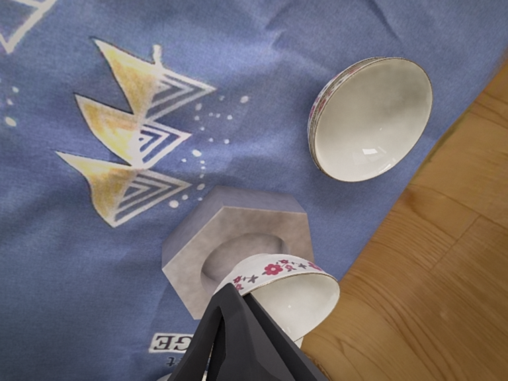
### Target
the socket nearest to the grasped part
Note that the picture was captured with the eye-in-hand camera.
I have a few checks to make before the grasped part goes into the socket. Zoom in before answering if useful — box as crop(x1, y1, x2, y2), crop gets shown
crop(100, 101, 380, 381)
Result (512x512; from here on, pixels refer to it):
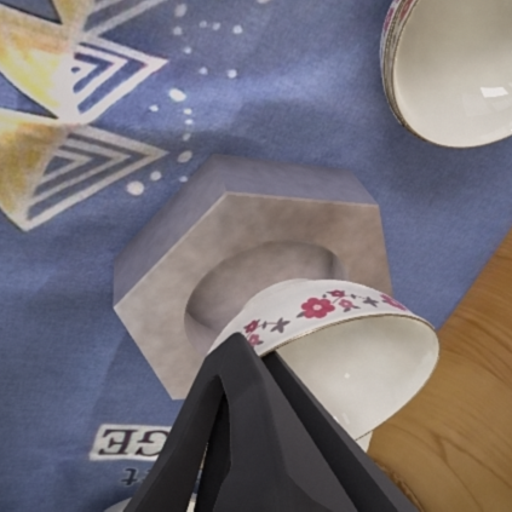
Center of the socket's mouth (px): (270,308)
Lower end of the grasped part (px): (283,312)
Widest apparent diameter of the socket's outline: 173 px
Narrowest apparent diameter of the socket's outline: 118 px
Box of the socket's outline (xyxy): [184, 239, 349, 368]
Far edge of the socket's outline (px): (289,358)
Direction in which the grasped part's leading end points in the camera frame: [-0.33, -0.58, 0.74]
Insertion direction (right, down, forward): [-0.28, -0.48, 0.83]
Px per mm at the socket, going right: 2.1
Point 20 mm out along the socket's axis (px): (281,340)
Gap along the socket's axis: 0.0334 m
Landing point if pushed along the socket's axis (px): (262,257)
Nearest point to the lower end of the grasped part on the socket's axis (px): (290,365)

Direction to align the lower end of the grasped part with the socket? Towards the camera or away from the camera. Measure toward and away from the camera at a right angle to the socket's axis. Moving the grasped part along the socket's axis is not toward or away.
Away

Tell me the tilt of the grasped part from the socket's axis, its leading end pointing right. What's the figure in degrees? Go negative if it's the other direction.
-1

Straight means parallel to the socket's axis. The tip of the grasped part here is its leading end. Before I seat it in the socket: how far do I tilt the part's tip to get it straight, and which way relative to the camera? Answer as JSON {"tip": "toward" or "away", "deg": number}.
{"tip": "away", "deg": 8}
